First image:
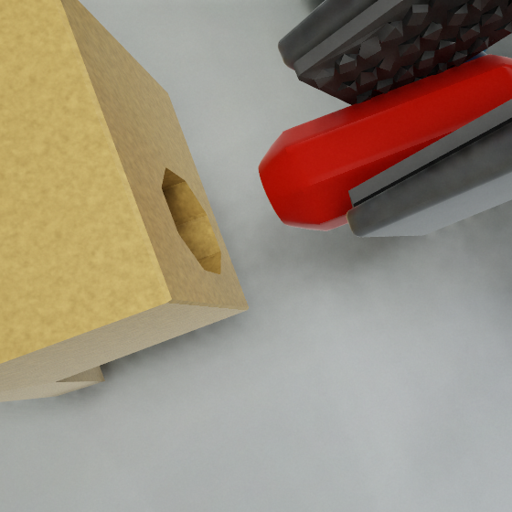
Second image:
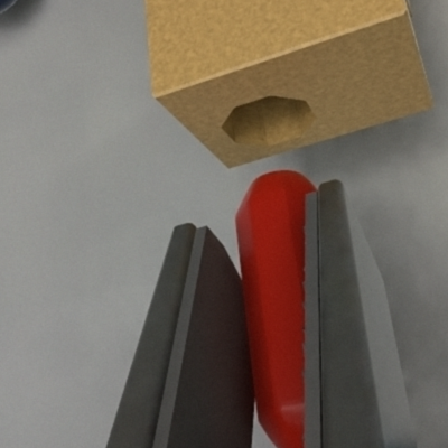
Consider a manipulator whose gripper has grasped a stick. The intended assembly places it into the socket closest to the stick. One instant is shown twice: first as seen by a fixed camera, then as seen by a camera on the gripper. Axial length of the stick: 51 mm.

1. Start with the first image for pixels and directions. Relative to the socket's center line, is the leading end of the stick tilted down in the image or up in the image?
Down
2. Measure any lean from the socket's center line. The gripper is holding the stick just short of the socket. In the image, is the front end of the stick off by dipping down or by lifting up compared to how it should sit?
down
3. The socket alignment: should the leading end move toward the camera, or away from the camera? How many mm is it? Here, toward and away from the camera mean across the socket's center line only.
0.1 mm away
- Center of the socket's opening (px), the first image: (194, 223)
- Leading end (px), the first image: (272, 195)
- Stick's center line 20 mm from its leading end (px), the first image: (378, 155)
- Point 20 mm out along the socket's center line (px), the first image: (305, 184)
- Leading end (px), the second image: (278, 183)
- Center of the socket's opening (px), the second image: (269, 122)
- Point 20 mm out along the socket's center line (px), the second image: (282, 211)
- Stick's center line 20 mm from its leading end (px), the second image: (292, 278)
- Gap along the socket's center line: 14.0 mm
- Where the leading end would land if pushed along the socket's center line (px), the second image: (268, 122)
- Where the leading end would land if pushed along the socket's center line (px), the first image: (194, 223)
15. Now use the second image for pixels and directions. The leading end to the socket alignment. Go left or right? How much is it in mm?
0.0 mm
